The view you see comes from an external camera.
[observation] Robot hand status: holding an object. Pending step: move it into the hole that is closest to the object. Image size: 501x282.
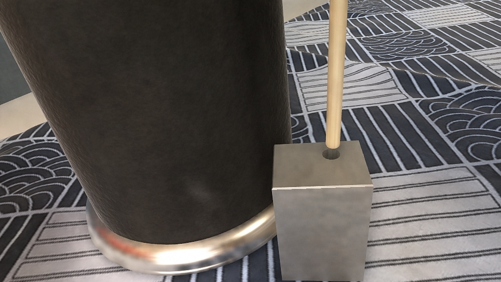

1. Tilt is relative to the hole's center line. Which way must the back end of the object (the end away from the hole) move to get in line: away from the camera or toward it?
Away from the camera

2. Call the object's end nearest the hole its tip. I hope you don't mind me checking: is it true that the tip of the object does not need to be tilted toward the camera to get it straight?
No

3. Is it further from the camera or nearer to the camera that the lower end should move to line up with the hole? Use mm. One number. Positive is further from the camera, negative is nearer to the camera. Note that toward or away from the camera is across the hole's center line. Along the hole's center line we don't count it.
-2.0

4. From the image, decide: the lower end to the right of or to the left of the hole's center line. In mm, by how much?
Right, 0.5 mm

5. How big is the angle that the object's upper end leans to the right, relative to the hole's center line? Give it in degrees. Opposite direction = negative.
1

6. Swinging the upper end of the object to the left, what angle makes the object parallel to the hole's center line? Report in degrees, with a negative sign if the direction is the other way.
1
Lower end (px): (332, 145)
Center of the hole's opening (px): (331, 154)
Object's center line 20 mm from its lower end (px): (334, 95)
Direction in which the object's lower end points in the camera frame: [0.11, 0.81, 0.58]
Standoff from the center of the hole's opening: 2.4 mm
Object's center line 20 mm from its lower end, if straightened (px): (333, 95)
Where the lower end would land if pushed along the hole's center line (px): (332, 150)
